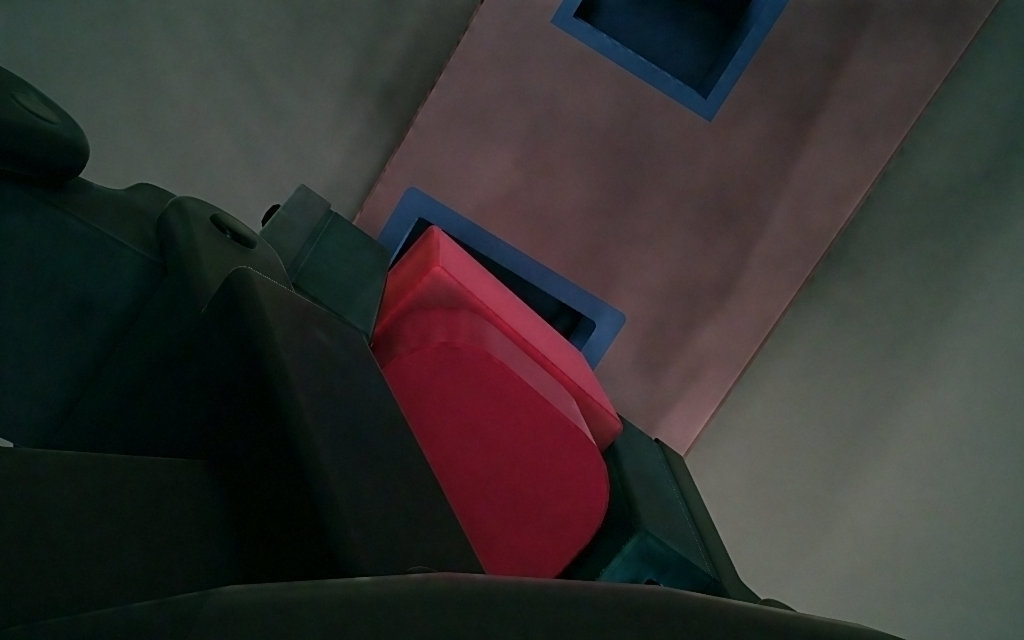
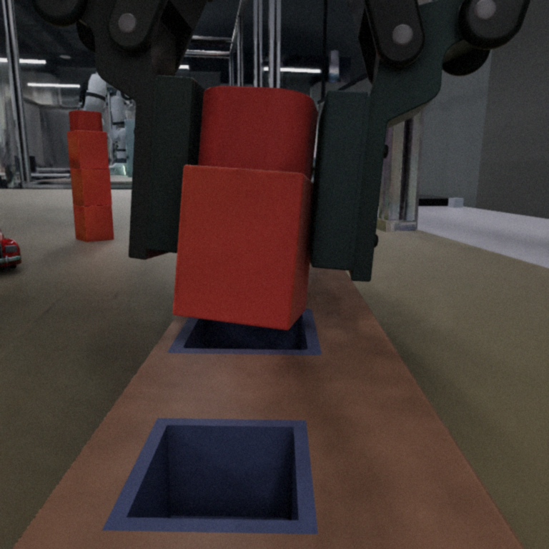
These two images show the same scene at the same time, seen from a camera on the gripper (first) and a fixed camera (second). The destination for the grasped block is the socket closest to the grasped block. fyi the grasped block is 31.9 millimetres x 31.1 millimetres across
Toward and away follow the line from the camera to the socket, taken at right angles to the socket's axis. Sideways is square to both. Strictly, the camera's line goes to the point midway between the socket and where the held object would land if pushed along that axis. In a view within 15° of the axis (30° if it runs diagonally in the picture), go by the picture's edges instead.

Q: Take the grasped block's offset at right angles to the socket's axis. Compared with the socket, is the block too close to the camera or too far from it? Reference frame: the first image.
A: Too far
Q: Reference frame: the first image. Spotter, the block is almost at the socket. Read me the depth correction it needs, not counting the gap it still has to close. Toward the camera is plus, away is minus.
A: +0.7 mm
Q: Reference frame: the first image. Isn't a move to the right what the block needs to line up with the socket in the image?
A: Yes
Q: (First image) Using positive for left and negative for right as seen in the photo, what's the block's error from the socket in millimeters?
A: +1.4 mm
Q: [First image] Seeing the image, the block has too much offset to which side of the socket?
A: The left
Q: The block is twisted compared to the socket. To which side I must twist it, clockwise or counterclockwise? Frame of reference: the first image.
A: Counterclockwise
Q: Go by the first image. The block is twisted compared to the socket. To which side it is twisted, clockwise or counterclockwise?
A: Clockwise
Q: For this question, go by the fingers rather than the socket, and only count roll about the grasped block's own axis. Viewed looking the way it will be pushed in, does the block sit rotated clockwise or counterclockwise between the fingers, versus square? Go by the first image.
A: clockwise
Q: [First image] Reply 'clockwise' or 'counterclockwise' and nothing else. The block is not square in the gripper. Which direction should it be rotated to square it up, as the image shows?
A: counterclockwise
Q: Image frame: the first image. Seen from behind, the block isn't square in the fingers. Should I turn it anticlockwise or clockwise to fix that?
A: anticlockwise
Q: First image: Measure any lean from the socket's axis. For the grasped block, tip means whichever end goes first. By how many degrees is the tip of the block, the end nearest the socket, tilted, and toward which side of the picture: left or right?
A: 6° to the left
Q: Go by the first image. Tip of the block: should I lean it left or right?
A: Right.
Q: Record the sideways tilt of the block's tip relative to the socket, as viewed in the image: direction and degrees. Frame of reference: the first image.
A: Left, 6°
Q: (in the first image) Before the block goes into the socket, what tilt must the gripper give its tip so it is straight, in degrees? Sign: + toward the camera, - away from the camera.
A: +6°
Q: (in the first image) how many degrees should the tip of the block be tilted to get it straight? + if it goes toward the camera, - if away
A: +6°
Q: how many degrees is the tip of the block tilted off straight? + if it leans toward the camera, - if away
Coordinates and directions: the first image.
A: -6°
